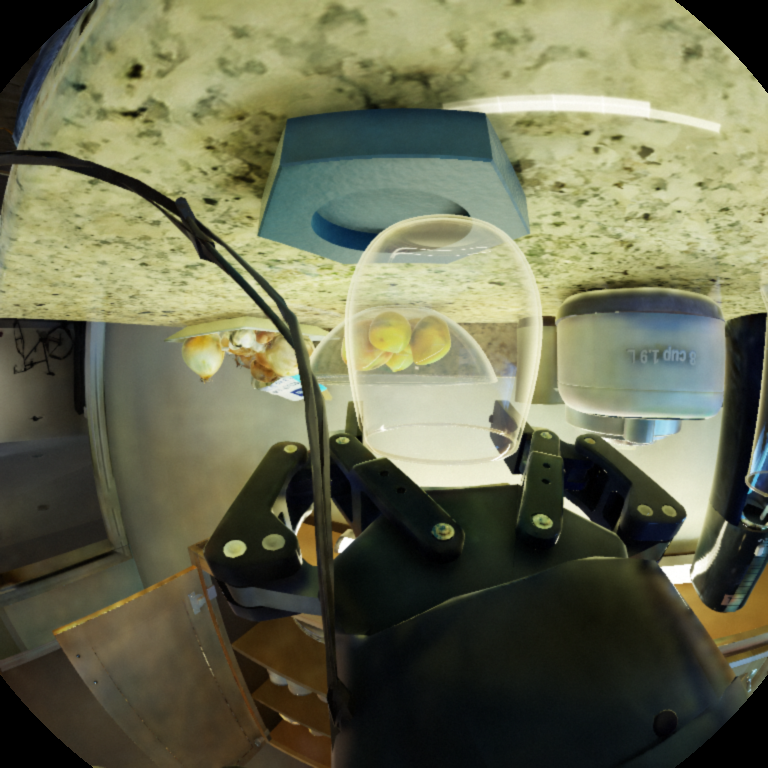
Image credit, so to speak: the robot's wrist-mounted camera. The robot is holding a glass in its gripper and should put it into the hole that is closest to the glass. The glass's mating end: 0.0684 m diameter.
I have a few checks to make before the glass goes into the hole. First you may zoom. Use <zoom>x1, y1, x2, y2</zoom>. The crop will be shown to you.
<zoom>260, 70, 720, 530</zoom>
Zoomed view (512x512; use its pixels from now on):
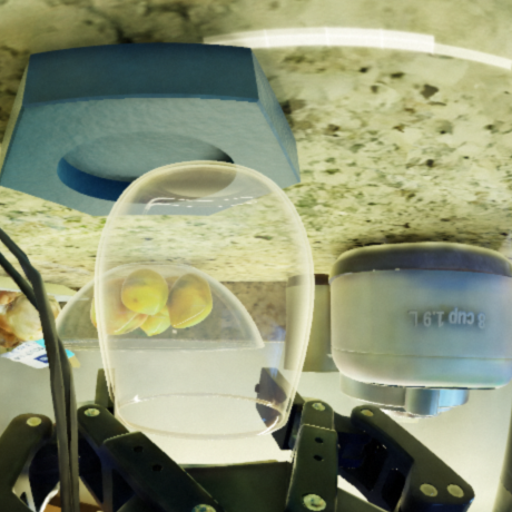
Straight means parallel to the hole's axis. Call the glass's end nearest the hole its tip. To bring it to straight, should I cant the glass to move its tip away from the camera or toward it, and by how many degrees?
Tip away from the camera, 2°
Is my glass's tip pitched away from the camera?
No.
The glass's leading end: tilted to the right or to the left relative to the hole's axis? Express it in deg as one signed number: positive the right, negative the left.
0
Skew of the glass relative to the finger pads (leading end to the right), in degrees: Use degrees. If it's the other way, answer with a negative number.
1
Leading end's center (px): (203, 182)
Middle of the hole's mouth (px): (146, 175)
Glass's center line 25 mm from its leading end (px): (204, 243)
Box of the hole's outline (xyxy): [56, 131, 236, 203]
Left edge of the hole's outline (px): (60, 180)
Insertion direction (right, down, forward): [0.01, -1.00, -0.06]
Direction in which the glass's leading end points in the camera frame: [0.01, -1.00, -0.09]
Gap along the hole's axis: 2.8 mm
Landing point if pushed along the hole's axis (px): (203, 176)
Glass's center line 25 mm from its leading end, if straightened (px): (205, 242)
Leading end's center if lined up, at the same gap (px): (146, 181)
